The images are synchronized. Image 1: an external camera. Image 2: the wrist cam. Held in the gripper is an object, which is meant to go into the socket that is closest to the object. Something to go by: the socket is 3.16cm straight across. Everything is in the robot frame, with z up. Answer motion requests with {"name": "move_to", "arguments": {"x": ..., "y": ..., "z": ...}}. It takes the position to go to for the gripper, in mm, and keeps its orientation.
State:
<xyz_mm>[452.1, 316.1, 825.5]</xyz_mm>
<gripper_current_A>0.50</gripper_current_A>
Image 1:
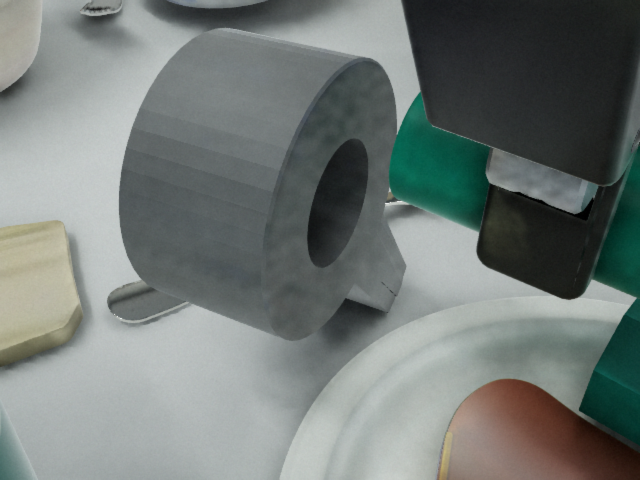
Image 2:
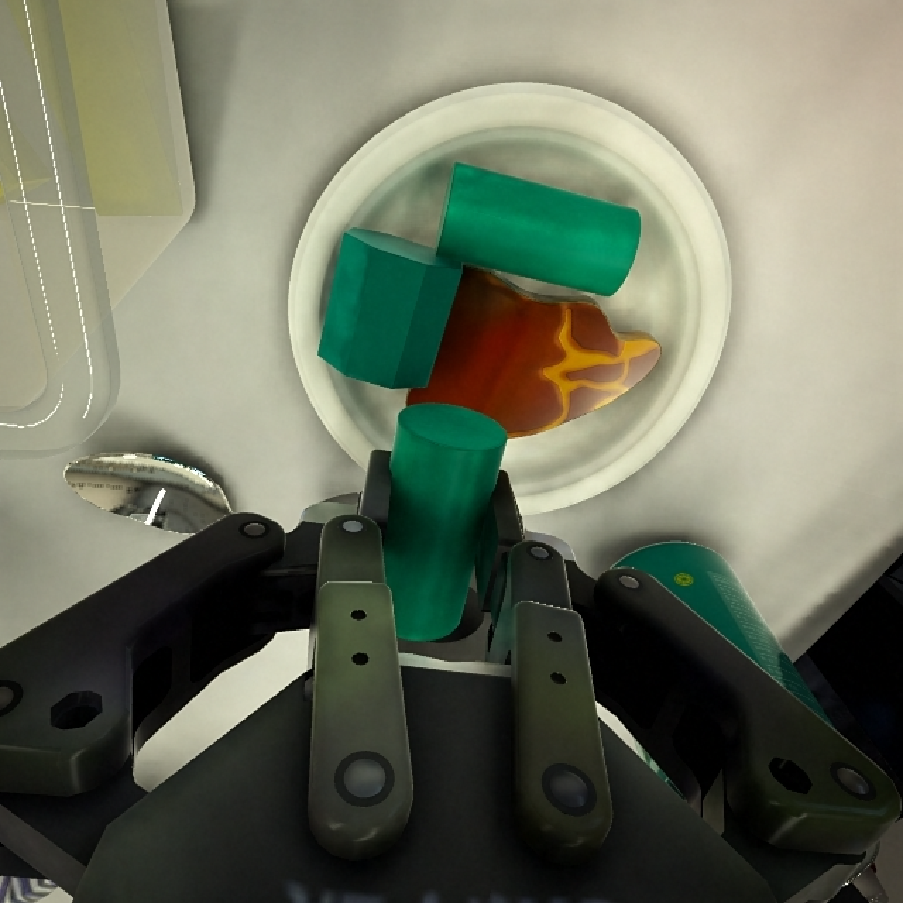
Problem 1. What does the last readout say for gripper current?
0.50 A
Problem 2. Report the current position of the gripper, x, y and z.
[452.1, 316.1, 825.5]
